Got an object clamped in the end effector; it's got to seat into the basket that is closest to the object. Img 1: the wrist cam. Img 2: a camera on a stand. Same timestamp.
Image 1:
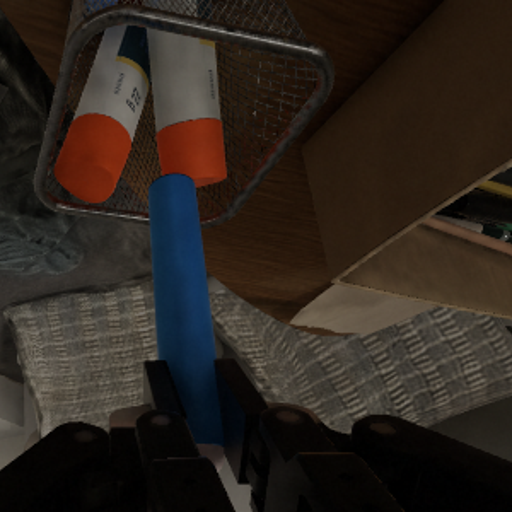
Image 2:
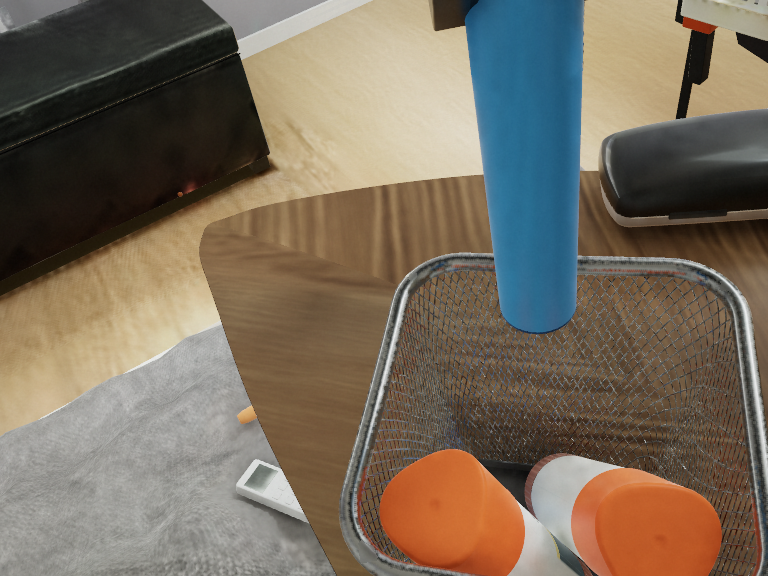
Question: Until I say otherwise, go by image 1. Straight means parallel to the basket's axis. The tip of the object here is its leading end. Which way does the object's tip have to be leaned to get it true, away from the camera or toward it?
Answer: Toward
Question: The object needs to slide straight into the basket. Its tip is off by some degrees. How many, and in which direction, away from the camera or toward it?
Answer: 2 degrees, away from the camera.
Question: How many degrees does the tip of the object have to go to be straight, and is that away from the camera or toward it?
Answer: 2°, toward the camera
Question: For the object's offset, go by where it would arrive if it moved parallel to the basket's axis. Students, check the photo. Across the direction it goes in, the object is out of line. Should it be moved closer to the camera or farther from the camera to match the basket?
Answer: Farther
